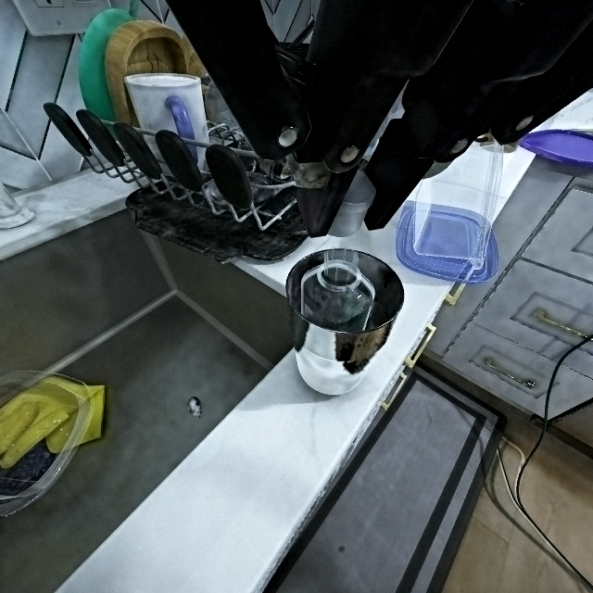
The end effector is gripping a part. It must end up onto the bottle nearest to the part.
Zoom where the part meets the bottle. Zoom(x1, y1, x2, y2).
zoom(280, 180, 400, 300)
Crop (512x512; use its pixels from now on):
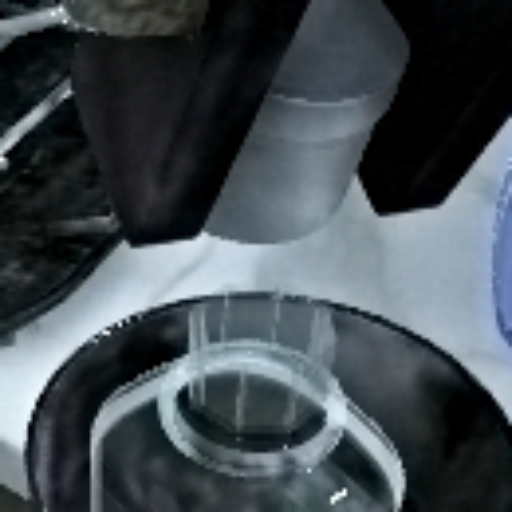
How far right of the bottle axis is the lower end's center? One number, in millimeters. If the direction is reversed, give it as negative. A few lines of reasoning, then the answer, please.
Lower end at [240, 165], bottle at [263, 323]
Gap along the axis ≈ 22.8 mm
Pushed straight on, it lands at [223, 331]
Its miss has a component of 38.8 px left
Scale that way ≈ 8.25 px/mm
Offset = 38.8 / 8.25 = 4.7 mm
So: -4.7
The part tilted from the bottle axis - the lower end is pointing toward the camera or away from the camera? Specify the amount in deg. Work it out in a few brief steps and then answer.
If it were straight, the part would be seen about 59° from end-on
It's seen about 49° from end-on
Its top leans 59 - 49 = 10° toward the camera, so its lower end points away from the camera
So: Away, 10°
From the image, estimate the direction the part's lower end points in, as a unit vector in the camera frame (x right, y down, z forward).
[-0.13, 0.51, 0.85]
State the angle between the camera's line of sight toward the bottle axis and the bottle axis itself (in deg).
51°
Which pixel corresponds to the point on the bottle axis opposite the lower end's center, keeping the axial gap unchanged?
[285, 157]
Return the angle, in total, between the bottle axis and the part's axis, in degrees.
14°
